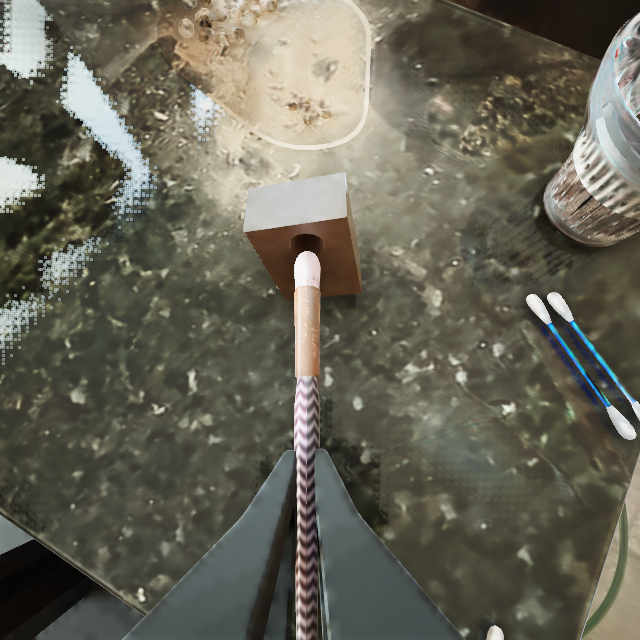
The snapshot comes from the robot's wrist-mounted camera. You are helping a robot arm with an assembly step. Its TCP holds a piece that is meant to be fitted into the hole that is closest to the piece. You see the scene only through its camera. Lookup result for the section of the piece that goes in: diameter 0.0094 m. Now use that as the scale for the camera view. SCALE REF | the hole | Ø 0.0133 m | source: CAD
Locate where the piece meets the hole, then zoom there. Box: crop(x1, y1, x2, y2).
crop(220, 200, 380, 360)
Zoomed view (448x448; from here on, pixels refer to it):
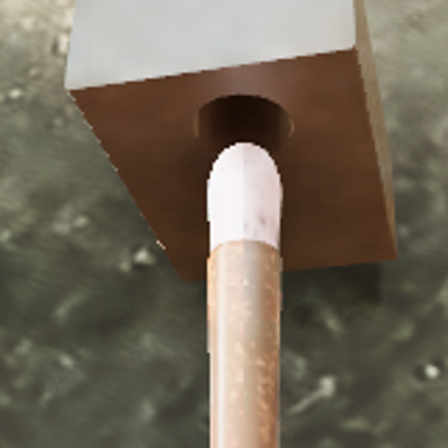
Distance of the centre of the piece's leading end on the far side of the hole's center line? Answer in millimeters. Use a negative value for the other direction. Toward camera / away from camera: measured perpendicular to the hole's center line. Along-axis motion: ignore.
0.2
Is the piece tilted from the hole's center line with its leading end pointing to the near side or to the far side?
Near side
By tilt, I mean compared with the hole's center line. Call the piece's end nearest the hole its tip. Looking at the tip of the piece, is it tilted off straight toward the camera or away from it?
Toward
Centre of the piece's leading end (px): (244, 146)
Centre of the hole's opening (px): (242, 128)
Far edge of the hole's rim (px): (242, 159)
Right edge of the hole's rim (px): (293, 129)
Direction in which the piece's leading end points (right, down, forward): [-0.01, -0.94, 0.34]
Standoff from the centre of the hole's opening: 2.9 mm
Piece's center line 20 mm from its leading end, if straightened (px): (242, 278)
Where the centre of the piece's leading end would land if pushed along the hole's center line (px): (245, 129)
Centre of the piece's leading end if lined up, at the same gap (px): (242, 145)
